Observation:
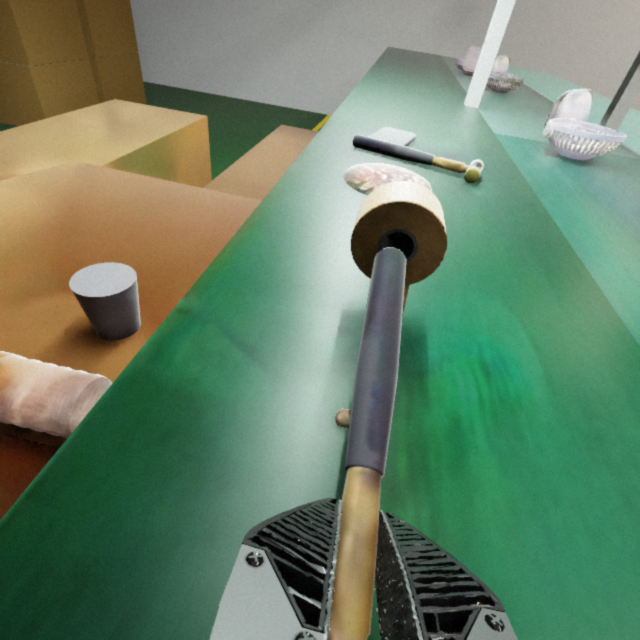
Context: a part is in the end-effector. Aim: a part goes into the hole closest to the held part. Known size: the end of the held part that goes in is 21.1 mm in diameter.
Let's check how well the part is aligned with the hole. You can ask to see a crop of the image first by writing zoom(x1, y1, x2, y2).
zoom(310, 210, 460, 360)
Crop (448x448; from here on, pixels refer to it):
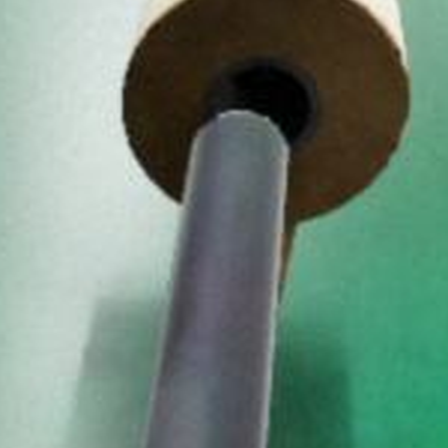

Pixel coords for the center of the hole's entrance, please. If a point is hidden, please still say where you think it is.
[261, 110]

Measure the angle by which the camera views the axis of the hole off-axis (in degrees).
28

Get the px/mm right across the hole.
4.4

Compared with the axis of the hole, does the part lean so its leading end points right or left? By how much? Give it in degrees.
1 degree right

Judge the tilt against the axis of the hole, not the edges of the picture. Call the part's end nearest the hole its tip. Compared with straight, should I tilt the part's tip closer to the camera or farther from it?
Farther from the camera.

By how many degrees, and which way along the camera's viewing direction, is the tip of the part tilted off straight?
8° toward the camera

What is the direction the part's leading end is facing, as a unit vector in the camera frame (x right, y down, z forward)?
[0.20, -0.72, 0.66]

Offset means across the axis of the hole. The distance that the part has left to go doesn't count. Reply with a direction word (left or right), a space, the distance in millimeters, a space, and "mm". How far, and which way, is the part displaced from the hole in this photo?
left 4 mm

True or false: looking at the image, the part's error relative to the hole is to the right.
False

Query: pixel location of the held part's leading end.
[240, 142]

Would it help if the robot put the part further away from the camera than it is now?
No

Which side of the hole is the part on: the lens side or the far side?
the far side

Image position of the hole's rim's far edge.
[257, 153]

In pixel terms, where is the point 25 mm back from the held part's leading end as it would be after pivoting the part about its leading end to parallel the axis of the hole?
[235, 201]

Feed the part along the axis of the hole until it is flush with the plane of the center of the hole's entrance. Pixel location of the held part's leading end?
[242, 122]
